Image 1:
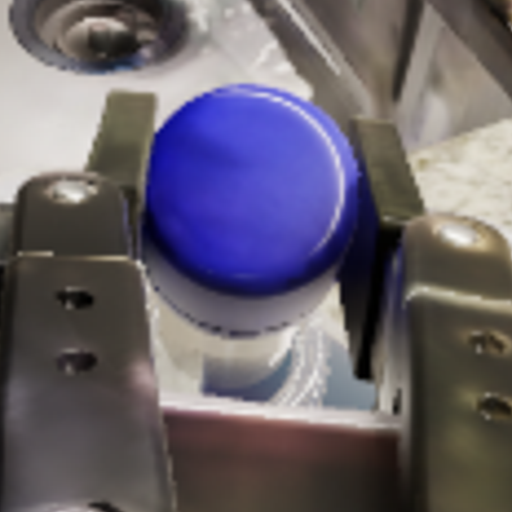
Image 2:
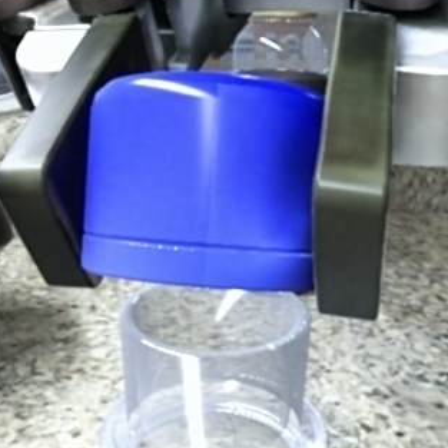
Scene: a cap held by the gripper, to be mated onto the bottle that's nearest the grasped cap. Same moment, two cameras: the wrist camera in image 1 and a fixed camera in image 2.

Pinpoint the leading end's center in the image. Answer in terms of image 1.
[241, 235]
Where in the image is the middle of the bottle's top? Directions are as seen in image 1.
[232, 268]
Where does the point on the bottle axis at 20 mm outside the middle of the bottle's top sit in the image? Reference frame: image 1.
[242, 185]
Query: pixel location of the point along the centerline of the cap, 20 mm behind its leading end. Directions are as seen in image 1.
[250, 187]
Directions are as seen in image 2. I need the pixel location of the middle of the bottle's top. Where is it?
[215, 310]
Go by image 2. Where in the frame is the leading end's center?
[205, 273]
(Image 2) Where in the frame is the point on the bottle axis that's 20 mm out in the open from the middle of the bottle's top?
[214, 162]
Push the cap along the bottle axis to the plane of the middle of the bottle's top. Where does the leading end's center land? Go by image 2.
[206, 315]
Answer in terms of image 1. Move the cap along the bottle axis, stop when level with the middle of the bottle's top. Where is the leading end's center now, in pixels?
[238, 259]
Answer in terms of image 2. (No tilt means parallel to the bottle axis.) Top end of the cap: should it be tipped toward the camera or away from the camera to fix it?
toward
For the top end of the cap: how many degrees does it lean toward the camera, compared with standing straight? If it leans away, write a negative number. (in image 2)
-17°
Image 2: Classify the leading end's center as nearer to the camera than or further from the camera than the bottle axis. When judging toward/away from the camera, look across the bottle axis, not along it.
Nearer
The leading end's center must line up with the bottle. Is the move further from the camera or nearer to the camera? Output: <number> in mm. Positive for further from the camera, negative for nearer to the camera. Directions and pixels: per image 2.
1.5
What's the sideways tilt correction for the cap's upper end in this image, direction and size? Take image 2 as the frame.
Left, 4°
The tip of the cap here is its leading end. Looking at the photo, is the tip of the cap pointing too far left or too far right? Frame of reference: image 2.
It's pointing too far left.
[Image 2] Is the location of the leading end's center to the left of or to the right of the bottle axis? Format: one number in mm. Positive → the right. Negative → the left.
-1.2
